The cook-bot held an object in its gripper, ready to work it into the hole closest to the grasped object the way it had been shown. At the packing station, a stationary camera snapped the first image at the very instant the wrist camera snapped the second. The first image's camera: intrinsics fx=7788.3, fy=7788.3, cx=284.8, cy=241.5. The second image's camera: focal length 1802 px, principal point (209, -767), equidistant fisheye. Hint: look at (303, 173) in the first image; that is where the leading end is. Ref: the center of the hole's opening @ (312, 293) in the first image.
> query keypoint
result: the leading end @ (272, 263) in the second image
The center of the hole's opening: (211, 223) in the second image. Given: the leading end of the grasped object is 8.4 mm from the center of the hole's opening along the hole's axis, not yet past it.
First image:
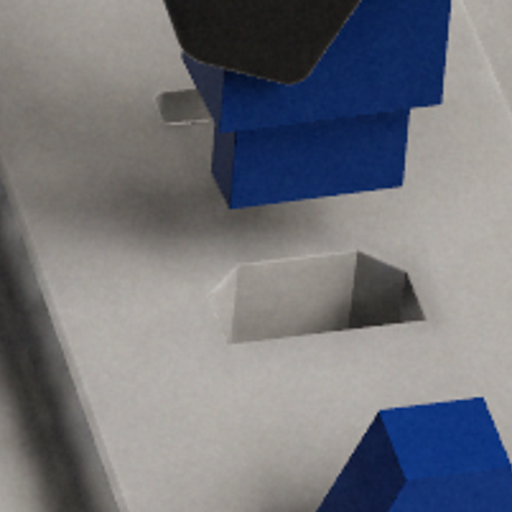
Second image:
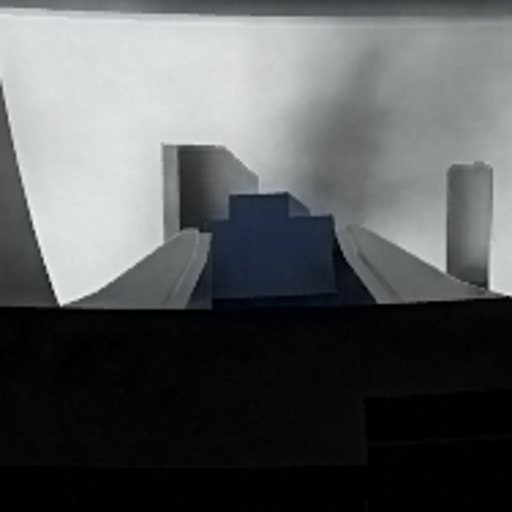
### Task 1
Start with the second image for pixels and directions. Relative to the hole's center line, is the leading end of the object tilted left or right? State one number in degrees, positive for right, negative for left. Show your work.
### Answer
Leading end at (272, 263)
10 mm back along its center line: (274, 310)
If it were straight, that would be at (263, 308)
The difference has a component of 10.6 px right
At about 10.42 px/mm, that's 10.6 / 10.42 = 1.0 mm
Its back end leans asin(1.0 / 10) = 6° that way, so its leading end points left
=> -6

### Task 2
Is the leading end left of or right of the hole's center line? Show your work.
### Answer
Leading end at (272, 263), hole at (211, 223)
Gap along the axis ≈ 8.4 mm
Pushed straight in, it lands at (279, 229)
Its miss has a component of 67.2 px right
Scale that way ≈ 9.48 px/mm
Offset = 67.2 / 9.48 = 7.1 mm
=> Right
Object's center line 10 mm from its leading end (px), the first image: (311, 83)
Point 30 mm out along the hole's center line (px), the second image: (173, 360)
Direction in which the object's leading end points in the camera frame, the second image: [0.01, 0.08, 1.00]
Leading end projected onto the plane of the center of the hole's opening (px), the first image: (296, 241)

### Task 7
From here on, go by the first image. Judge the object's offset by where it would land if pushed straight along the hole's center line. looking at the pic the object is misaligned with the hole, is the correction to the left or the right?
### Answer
to the right

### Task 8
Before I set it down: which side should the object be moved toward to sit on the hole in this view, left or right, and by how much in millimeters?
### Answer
Right, 2.0 millimeters

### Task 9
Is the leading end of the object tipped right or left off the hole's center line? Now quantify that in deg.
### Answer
1 degree right

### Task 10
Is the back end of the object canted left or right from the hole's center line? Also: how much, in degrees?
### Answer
1 degree left
